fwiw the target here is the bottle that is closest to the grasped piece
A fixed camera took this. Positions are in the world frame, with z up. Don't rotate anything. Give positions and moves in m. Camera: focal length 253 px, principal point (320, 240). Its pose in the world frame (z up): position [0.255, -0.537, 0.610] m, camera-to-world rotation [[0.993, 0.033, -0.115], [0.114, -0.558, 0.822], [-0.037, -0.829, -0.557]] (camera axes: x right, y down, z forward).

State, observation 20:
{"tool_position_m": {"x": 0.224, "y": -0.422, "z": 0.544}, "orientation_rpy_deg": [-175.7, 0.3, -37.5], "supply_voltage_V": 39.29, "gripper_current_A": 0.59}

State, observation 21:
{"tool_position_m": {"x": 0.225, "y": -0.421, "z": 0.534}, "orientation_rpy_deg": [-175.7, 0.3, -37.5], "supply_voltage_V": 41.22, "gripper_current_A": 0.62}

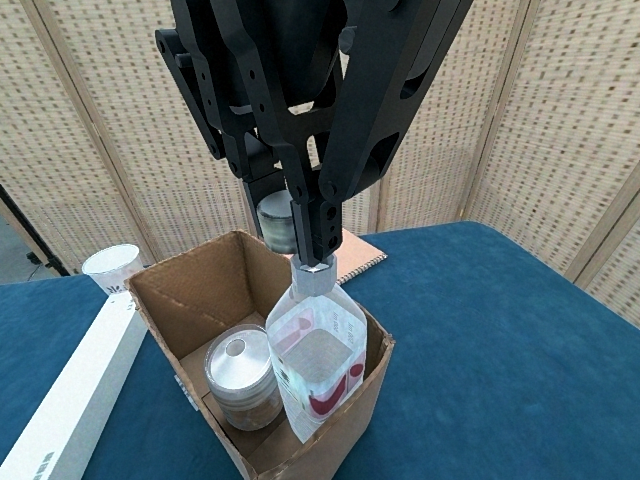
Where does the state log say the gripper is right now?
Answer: {"x": 0.225, "y": -0.421, "z": 0.534}

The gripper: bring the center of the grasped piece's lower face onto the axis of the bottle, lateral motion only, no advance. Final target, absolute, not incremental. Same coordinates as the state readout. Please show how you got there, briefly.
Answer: Now at {"x": 0.225, "y": -0.421, "z": 0.534}
Move by {"x": 0.011, "y": -0.004, "z": 0.000}
x: 0.225 + 0.011 = 0.236
y: -0.421 - 0.004 = -0.425
z: 0.534 + 0.000 = 0.534
So: {"x": 0.236, "y": -0.425, "z": 0.534}

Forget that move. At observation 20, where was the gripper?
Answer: {"x": 0.224, "y": -0.422, "z": 0.544}
